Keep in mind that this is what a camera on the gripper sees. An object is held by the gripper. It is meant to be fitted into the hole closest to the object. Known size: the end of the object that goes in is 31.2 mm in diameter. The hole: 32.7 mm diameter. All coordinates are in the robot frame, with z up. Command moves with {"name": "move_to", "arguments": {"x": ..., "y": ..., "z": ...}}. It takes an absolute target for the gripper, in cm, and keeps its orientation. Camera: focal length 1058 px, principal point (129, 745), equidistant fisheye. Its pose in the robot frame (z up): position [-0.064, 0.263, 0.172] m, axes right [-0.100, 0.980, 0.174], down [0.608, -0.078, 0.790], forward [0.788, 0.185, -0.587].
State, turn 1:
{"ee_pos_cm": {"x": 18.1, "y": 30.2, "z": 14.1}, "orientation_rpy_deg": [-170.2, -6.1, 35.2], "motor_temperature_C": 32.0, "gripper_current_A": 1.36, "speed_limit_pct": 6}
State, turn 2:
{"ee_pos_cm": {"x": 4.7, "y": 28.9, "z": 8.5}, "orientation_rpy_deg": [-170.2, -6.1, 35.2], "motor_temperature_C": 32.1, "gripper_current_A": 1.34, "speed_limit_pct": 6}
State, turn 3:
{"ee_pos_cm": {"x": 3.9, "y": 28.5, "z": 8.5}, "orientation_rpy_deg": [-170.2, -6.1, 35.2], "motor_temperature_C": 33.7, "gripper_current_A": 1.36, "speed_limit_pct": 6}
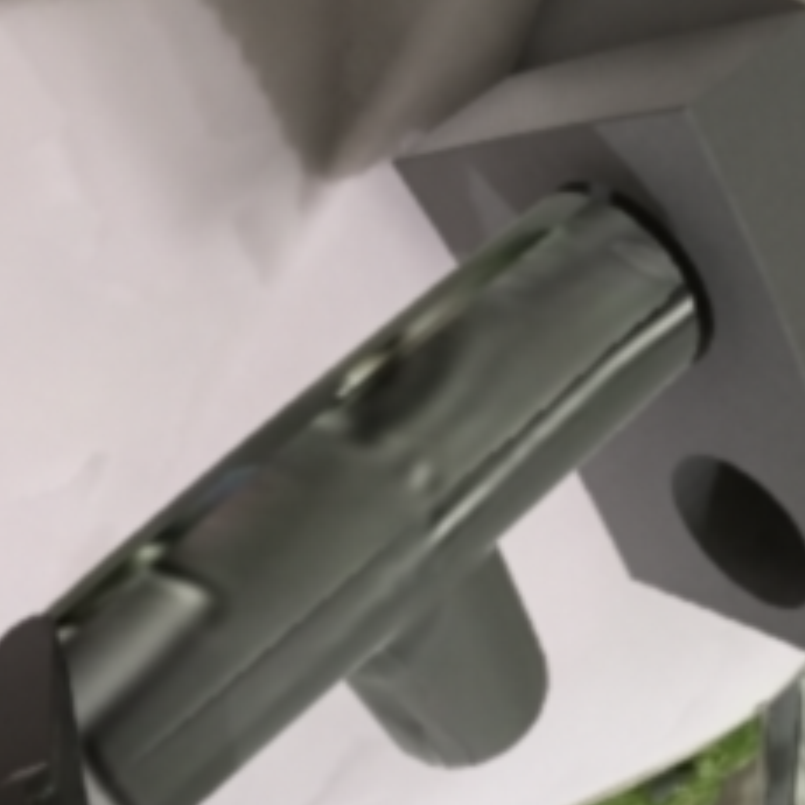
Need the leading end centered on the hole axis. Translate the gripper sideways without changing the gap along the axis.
{"name": "move_to", "arguments": {"x": 4.2, "y": 28.6, "z": 8.3}}
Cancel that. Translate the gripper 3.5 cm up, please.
{"name": "move_to", "arguments": {"x": 3.9, "y": 28.5, "z": 12.0}}
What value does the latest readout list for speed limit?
6%
